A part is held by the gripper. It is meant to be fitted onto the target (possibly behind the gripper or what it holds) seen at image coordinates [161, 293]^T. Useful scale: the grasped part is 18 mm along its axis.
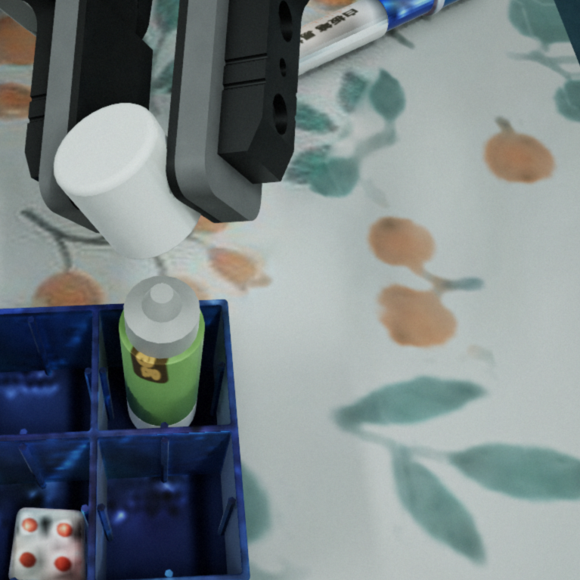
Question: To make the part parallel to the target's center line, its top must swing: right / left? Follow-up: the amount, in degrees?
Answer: Right, 26°
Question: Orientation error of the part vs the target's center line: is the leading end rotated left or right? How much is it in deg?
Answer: Right, 26°
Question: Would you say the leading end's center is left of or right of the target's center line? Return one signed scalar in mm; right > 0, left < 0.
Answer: -1
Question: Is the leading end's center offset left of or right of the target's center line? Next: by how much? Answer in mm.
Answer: Left, 1 mm
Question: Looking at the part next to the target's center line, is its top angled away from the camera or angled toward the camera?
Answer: Away
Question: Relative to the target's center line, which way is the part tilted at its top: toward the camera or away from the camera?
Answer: Away
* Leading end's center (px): (155, 216)
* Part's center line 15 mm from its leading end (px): (112, 158)
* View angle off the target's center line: 29°
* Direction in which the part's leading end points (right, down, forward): [0.40, 0.52, 0.76]
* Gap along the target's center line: 21 mm
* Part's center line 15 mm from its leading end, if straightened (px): (154, 160)
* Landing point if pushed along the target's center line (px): (156, 278)
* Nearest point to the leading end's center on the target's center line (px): (162, 231)
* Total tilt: 27°
